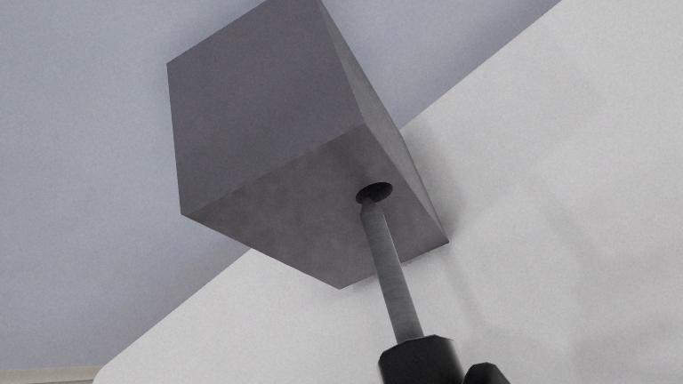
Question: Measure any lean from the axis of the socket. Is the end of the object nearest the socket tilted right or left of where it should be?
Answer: right
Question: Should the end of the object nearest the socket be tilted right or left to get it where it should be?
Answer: left
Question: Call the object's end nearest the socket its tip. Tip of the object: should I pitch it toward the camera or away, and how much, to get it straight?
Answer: Toward, 7°
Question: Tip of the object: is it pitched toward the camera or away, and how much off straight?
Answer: Away, 7°
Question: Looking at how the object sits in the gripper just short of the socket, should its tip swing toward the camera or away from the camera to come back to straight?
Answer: Its tip should swing 7° toward the camera.
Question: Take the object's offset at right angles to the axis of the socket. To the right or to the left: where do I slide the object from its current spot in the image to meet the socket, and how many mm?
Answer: To the right, 2 mm
